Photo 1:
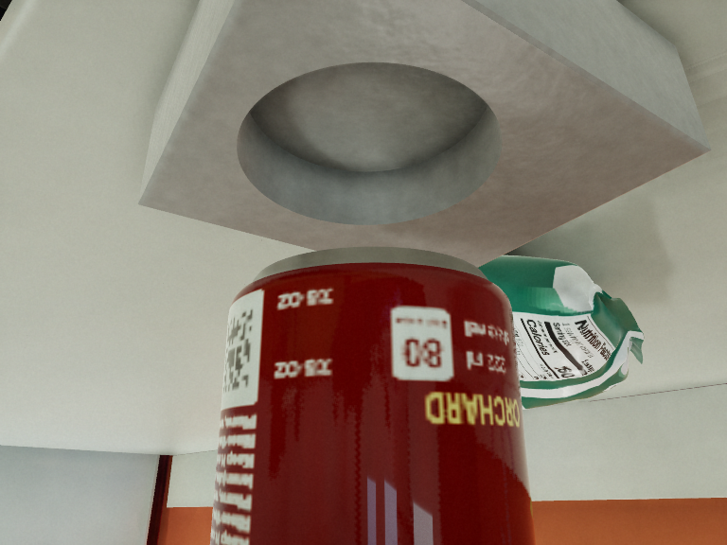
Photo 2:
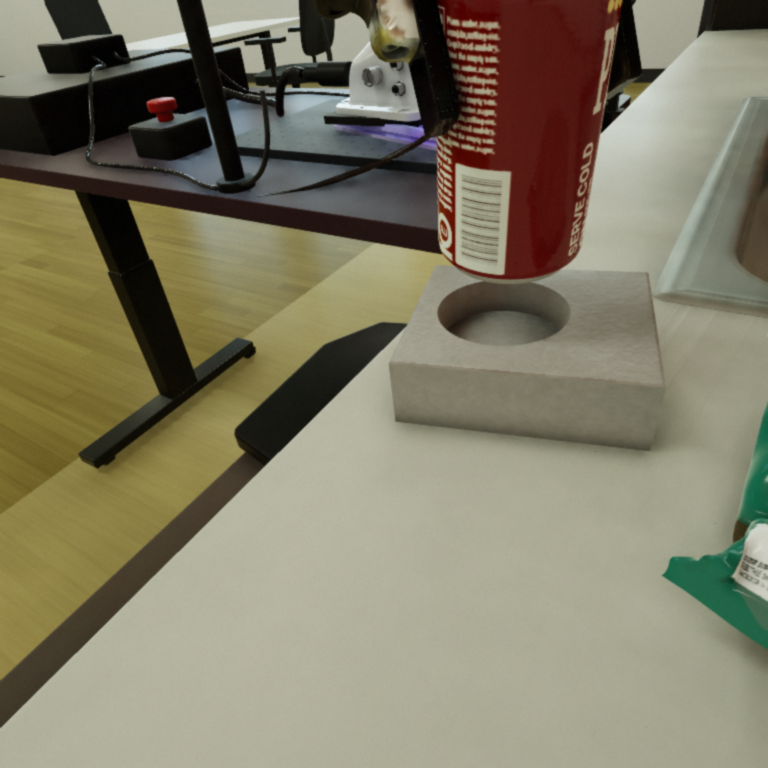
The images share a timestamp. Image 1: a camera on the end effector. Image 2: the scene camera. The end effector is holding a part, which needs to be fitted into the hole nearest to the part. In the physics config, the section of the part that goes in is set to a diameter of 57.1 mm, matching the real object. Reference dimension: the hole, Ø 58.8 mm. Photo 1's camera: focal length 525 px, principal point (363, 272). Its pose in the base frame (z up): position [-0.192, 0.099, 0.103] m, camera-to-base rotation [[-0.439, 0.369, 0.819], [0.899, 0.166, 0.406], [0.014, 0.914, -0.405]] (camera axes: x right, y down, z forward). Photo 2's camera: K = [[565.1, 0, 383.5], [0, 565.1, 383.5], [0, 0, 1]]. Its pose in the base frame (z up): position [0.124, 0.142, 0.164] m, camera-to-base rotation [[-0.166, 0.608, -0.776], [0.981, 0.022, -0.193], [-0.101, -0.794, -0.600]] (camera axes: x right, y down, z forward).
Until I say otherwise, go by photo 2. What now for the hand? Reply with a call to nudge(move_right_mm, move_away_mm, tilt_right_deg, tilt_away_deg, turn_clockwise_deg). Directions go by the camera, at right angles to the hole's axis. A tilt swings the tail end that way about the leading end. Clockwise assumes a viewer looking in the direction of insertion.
nudge(-1.5, 3.8, -2, 5, 0)
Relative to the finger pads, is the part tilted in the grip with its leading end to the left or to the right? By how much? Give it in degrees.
left, 2°
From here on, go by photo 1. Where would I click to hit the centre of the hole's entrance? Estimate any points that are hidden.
(369, 161)
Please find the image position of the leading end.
(369, 286)
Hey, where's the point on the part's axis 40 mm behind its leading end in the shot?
(372, 490)
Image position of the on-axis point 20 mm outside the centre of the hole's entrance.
(371, 240)
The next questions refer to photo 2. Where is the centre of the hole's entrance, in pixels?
(502, 309)
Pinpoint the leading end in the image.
(507, 253)
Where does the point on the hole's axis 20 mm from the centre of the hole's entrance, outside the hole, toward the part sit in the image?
(503, 269)
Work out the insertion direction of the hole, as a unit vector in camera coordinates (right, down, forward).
[0.10, 0.79, 0.60]
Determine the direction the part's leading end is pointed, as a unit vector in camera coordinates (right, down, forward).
[0.08, 0.74, 0.67]
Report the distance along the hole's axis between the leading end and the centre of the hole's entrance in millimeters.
29.0 mm
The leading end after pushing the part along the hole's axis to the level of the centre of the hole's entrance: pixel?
(505, 314)
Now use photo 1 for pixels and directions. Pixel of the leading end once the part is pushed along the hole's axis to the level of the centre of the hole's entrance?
(367, 172)
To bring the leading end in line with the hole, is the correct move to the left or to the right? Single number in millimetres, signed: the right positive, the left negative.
0.5
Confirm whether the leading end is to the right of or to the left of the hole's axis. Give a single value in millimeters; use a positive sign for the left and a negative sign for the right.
0.5
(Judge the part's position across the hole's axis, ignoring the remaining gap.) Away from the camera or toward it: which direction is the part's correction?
Toward the camera.
